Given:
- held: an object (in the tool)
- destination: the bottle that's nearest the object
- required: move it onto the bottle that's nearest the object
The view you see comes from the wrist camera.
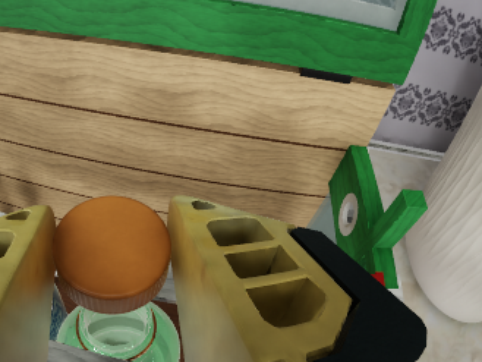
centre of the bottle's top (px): (115, 316)
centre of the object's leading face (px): (112, 262)
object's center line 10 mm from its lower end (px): (111, 247)
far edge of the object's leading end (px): (110, 216)
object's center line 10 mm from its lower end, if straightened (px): (111, 246)
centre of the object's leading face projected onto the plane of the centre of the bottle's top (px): (113, 304)
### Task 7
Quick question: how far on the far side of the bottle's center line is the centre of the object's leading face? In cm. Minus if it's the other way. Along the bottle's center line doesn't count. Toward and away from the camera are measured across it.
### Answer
0.5
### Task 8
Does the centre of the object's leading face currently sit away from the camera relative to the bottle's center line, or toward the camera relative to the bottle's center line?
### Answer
away
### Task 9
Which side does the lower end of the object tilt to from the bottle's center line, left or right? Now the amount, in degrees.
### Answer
0 deg
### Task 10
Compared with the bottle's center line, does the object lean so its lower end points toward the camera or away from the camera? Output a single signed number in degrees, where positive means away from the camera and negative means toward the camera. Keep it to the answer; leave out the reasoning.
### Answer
1
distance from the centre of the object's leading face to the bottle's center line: 0.5 cm
